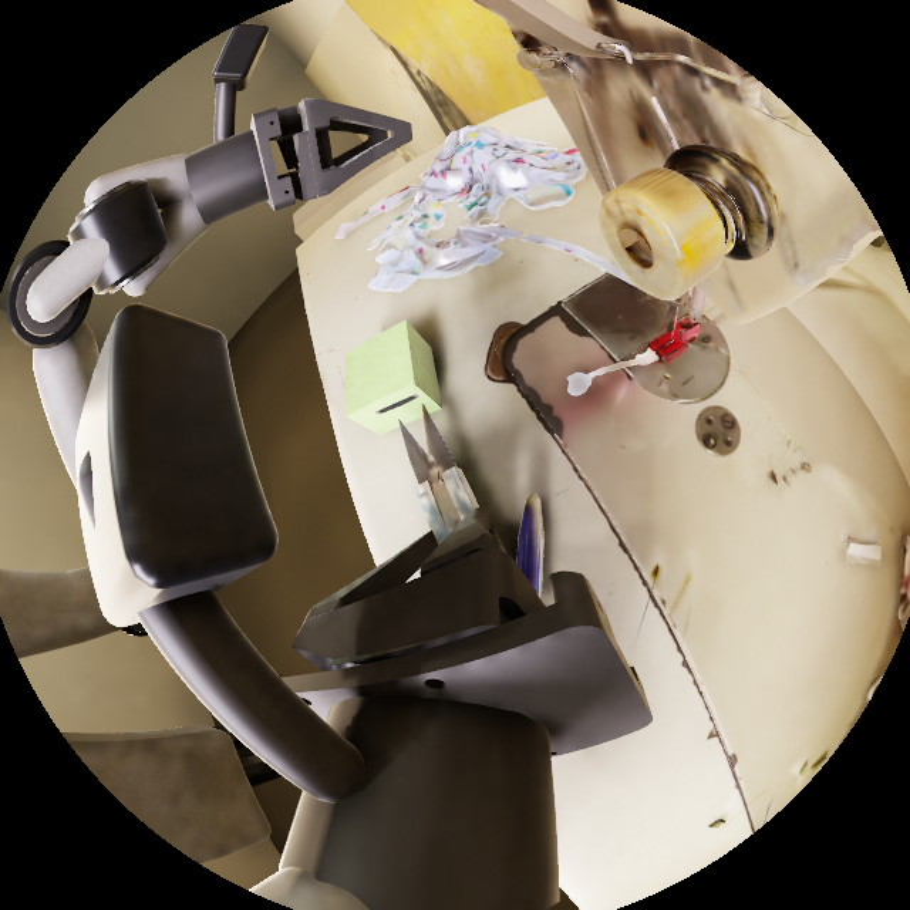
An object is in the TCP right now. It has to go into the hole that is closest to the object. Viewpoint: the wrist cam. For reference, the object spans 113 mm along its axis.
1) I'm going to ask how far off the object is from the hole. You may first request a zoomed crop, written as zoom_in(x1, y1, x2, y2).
zoom_in(310, 310, 500, 500)
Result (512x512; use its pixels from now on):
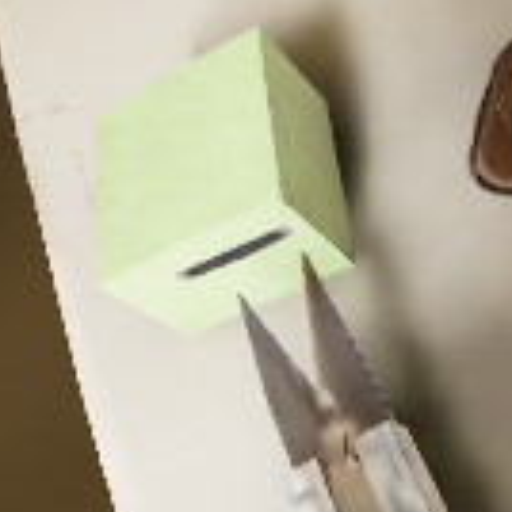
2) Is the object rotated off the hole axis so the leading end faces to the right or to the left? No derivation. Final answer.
left
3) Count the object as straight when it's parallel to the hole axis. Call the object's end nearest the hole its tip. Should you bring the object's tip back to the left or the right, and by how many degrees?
The right, 13°
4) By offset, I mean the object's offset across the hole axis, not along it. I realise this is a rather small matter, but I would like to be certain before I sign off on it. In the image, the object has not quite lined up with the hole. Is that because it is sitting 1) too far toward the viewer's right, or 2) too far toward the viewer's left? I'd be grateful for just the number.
1
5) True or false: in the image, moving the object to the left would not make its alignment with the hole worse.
True
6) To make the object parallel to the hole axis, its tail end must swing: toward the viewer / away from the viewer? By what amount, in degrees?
toward, 2 degrees
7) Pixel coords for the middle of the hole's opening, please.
(233, 255)
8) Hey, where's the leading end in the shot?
(269, 269)
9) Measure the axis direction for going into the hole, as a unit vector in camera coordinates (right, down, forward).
[-0.18, -0.90, 0.39]
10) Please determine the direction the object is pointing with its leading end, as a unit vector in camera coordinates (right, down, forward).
[-0.39, -0.86, 0.32]
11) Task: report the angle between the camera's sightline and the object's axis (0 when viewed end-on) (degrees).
61 degrees
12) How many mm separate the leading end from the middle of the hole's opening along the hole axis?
7.1 mm
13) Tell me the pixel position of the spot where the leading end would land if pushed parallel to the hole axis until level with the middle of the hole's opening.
(265, 241)
